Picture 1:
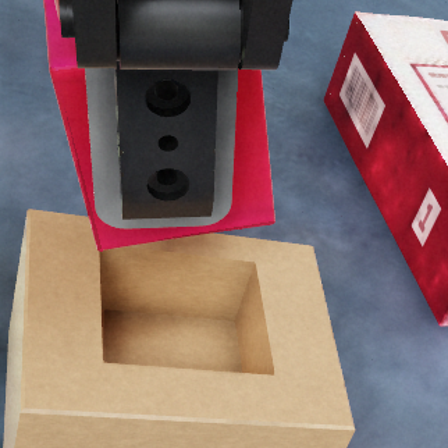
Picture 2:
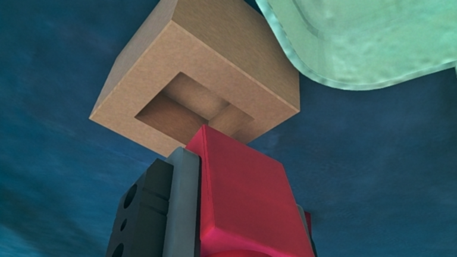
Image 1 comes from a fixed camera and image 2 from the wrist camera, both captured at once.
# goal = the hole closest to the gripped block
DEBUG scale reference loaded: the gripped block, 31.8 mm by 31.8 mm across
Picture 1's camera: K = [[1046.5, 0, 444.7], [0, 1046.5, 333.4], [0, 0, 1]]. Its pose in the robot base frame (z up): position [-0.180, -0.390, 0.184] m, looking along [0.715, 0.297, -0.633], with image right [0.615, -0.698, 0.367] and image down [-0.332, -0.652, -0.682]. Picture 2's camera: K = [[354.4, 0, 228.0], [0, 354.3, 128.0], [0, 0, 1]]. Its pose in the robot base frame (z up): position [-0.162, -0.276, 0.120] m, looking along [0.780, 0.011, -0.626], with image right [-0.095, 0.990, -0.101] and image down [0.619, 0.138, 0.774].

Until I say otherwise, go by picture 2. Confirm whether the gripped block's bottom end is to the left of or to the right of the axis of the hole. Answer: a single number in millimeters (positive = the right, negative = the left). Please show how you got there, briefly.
Leading end at (216, 176), hole at (193, 118)
Gap along the axis ≈ 22.6 mm
Pushed straight in, it lands at (224, 124)
Its miss has a component of 31.7 px to the right
Scale that way ≈ 2.71 px/mm
Offset = 31.7 / 2.71 = 11.7 mm
Answer: +11.7
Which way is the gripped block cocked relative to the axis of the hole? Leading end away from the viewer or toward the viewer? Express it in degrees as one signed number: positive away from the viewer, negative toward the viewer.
+17
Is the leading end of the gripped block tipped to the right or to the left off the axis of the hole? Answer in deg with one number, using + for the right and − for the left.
-10
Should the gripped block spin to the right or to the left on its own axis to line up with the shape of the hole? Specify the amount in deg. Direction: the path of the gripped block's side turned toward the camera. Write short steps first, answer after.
Across its leading end, its midline runs from (175, 158) to (253, 193)
Matched to the hole, that would run from (176, 156) to (252, 194)
So it's rolled about 3° to the left
Answer: 3 degrees right
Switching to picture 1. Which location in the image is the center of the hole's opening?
(185, 308)
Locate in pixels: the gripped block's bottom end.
(177, 183)
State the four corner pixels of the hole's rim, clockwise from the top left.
(99, 243), (255, 262), (275, 375), (102, 362)
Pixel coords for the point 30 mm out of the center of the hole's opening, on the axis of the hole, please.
(220, 192)
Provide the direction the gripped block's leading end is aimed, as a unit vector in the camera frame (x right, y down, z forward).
[-0.05, 0.67, 0.74]
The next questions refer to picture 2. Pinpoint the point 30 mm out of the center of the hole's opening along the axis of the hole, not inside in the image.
(177, 190)
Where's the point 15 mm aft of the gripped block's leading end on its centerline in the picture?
(221, 211)
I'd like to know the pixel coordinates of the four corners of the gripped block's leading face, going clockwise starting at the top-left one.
(203, 122), (283, 163), (227, 219), (150, 189)
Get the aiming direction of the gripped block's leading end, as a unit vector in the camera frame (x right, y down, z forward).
[-0.11, -0.59, 0.80]
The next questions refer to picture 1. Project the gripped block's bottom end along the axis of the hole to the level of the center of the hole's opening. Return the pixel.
(154, 269)
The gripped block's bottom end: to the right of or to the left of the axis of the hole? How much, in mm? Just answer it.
7.9 mm left
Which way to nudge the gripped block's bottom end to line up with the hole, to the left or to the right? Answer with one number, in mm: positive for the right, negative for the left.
+7.9
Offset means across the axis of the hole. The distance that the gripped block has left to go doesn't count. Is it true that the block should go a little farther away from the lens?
No
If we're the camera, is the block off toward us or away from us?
away from us
